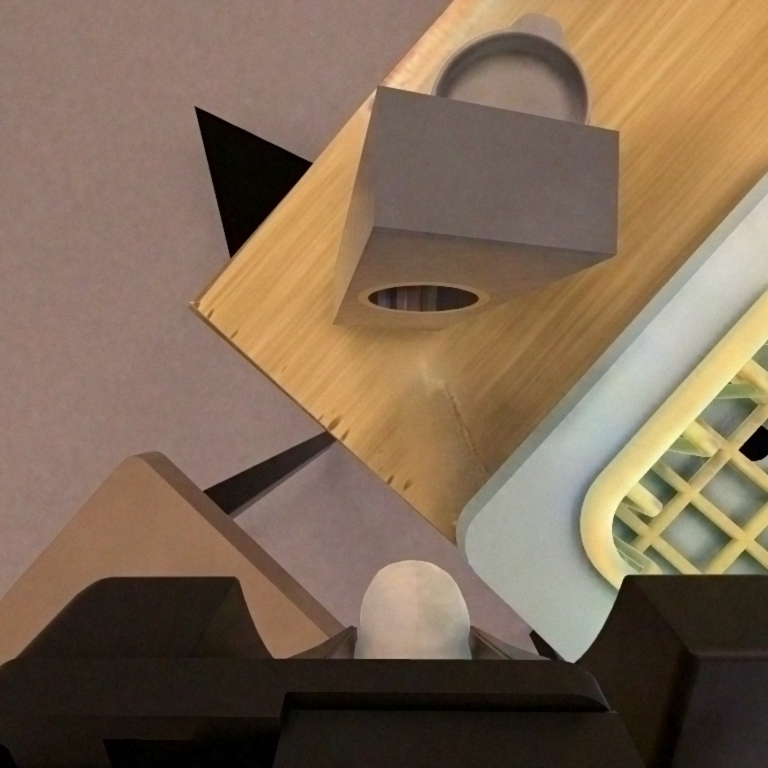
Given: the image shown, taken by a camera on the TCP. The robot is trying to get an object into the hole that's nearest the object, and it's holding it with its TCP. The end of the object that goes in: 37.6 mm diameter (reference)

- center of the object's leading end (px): (416, 565)
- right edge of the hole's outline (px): (478, 300)
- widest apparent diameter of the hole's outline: 111 px
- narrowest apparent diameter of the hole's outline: 26 px
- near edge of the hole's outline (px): (422, 285)
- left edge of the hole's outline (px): (367, 299)
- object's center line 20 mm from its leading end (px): (414, 622)
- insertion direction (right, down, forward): [0.03, -1.00, 0.02]
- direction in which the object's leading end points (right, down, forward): [0.03, -1.00, 0.00]
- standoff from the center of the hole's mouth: 93.2 mm
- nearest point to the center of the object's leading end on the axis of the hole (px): (415, 560)
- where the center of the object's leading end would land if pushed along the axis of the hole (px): (423, 297)
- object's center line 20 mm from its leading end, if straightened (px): (414, 623)

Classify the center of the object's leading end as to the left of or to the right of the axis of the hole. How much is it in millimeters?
right, 0.5 mm

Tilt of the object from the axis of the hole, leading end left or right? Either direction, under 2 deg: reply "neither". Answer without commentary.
neither

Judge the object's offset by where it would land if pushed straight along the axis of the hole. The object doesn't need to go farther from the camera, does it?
Yes, it does.
